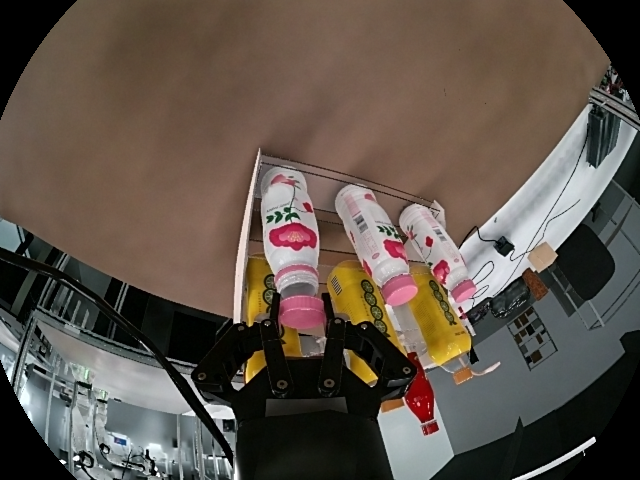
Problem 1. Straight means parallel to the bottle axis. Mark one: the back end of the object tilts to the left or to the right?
left
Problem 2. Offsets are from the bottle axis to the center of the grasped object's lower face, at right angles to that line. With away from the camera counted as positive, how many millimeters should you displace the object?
-4 mm
